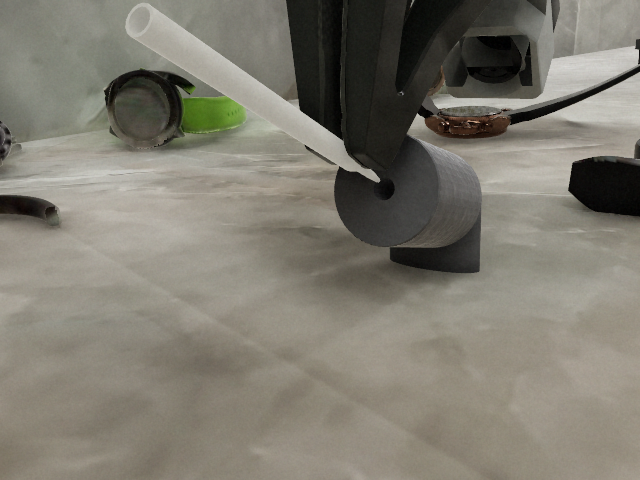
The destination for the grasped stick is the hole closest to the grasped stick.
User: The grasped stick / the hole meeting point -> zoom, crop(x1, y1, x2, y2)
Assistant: crop(300, 120, 420, 240)
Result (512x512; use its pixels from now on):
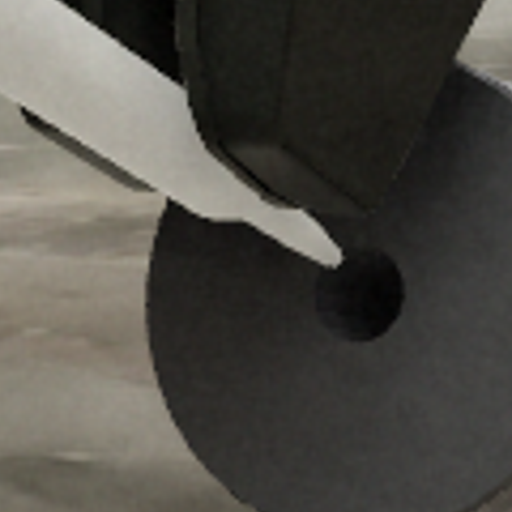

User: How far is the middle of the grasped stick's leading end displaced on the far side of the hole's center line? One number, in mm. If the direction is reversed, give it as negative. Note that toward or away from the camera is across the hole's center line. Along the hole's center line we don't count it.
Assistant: 0.5

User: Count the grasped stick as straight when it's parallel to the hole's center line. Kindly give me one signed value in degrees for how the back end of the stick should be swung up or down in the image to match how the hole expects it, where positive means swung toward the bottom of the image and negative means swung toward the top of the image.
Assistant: +9°

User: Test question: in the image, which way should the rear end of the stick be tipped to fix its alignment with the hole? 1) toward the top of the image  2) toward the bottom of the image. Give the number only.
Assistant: 2
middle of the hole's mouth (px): [358, 294]
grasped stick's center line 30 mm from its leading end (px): [72, 83]
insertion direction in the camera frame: [0.50, 0.01, 0.87]
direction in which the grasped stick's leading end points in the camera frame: [0.47, 0.18, 0.87]
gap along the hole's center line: 2.8 mm
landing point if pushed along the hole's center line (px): [357, 263]
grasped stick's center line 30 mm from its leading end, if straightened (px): [49, 193]
